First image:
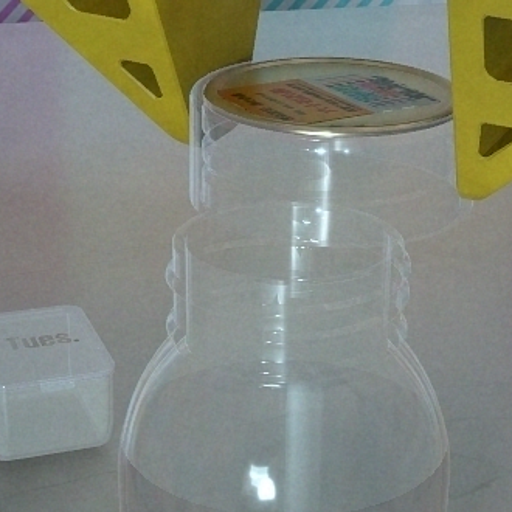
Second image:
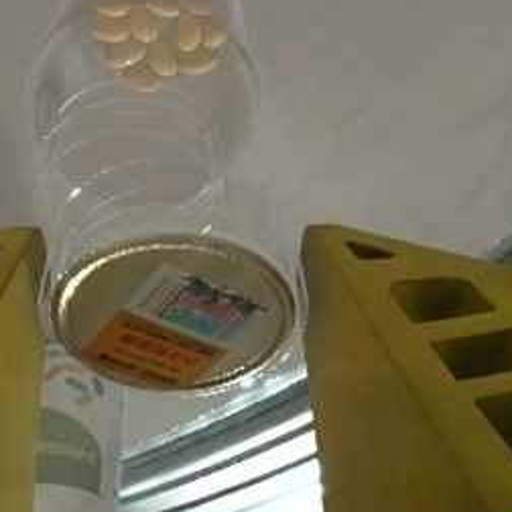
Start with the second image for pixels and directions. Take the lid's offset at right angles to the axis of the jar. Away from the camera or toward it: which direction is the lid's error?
Away from the camera.
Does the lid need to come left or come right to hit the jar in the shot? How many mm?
Left, 7.7 mm
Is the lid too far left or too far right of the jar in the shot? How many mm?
Right, 7.7 mm
